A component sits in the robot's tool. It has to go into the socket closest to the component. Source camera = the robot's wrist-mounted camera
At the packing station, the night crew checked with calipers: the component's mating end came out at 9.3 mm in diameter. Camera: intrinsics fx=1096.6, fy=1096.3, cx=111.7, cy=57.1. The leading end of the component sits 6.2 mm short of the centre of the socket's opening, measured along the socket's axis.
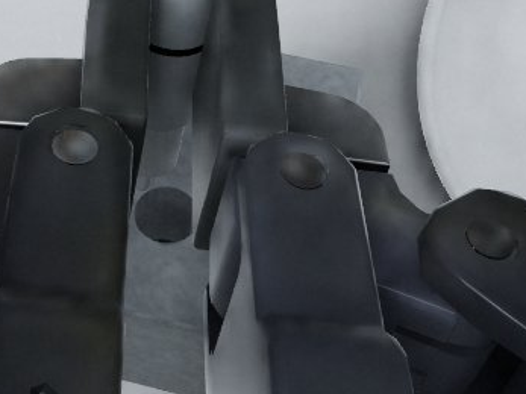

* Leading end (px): [140, 188]
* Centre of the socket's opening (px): [166, 214]
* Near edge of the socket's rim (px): [164, 243]
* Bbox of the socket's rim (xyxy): [134, 187, 198, 242]
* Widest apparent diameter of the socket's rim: 65 px
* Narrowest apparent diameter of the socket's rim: 56 px
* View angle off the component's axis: 42 deg
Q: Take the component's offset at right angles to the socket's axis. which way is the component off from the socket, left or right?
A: left
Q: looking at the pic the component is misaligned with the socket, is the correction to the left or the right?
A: to the right
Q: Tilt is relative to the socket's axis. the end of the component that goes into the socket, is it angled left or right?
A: left
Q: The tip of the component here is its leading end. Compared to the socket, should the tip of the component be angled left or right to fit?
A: Right.
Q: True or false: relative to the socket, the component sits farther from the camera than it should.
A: True
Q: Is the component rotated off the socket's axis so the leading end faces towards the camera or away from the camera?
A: Towards
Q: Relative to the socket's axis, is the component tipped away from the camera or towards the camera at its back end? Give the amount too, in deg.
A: Away, 10 deg
